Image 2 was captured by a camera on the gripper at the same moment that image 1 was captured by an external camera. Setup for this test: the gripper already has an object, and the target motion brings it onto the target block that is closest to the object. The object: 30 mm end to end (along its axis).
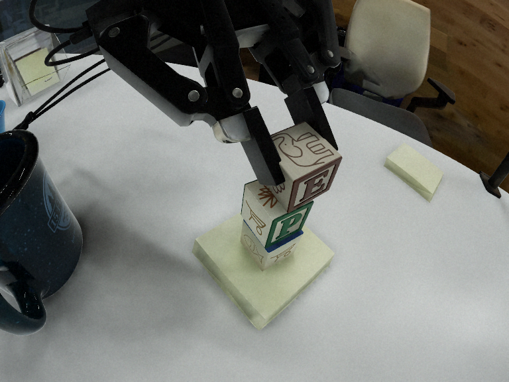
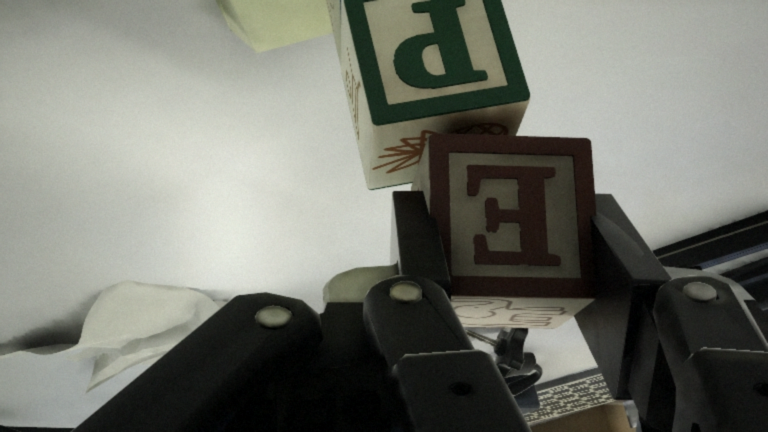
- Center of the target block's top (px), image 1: (279, 192)
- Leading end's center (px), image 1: (294, 182)
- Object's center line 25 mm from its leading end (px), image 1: (300, 153)
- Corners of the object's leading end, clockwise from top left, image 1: (258, 175), (299, 155), (329, 190), (287, 214)
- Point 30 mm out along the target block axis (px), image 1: (291, 150)
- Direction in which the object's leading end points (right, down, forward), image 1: [0.01, 0.54, 0.84]
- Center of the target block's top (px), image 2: (444, 148)
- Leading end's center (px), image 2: (494, 163)
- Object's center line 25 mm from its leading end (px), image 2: (499, 290)
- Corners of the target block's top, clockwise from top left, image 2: (372, 124), (533, 97), (505, 167), (366, 192)
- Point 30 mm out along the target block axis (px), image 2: (483, 293)
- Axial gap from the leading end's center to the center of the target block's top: 5 mm
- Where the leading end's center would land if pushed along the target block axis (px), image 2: (488, 141)
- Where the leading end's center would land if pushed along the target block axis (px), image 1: (292, 188)
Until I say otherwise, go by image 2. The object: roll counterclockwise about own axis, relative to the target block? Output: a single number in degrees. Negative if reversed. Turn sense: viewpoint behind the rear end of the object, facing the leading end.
-2
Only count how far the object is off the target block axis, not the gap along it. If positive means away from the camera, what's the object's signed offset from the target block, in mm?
+3 mm
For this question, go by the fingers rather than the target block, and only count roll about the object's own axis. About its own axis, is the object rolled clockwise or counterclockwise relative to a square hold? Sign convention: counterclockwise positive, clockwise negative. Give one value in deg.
-2
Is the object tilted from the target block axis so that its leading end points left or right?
Right
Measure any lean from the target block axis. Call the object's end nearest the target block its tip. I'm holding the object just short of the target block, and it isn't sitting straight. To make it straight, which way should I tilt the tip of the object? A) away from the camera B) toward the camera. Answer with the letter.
A
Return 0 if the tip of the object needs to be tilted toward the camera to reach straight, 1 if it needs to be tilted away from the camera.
1
